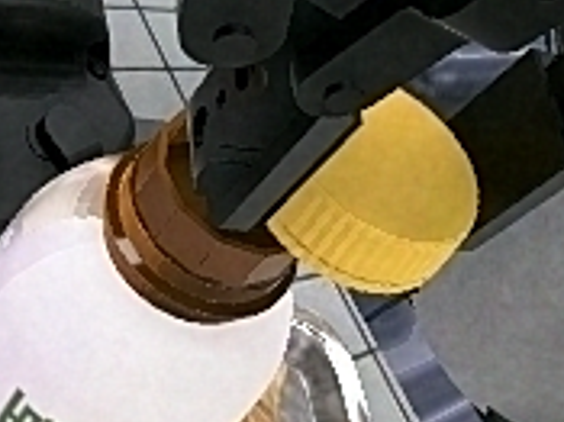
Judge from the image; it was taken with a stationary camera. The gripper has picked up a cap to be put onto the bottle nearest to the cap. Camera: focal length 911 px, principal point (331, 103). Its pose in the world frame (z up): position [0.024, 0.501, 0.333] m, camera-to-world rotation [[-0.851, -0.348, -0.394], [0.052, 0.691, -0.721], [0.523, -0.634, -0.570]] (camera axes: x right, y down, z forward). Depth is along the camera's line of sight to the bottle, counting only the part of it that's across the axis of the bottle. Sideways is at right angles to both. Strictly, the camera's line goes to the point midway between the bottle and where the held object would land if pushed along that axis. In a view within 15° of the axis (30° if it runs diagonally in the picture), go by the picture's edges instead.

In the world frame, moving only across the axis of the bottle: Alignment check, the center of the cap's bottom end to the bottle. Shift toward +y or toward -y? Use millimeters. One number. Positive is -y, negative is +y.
6.4

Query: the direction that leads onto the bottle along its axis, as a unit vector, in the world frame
[0.00, 0.00, -1.00]

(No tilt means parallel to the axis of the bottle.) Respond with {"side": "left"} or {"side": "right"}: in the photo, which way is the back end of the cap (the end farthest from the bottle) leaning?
{"side": "left"}

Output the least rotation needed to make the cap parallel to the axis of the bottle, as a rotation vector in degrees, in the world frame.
[-1, -4, 0]

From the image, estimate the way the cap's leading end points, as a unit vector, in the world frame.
[-0.06, 0.01, -1.00]

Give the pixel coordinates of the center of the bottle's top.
(243, 175)

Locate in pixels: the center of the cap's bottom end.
(347, 197)

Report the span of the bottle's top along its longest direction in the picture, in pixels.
186 px

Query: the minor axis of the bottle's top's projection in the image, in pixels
124 px

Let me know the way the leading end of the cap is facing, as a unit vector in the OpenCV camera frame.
[-0.47, 0.66, 0.59]

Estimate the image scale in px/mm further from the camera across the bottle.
3.7

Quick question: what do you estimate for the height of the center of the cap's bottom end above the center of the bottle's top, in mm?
9.8 mm

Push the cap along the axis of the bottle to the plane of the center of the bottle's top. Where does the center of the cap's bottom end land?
(319, 228)

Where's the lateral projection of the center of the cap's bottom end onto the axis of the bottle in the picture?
(270, 142)

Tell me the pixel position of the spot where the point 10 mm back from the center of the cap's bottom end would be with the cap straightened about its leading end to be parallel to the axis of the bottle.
(379, 164)

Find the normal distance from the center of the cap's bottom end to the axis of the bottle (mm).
16.9 mm
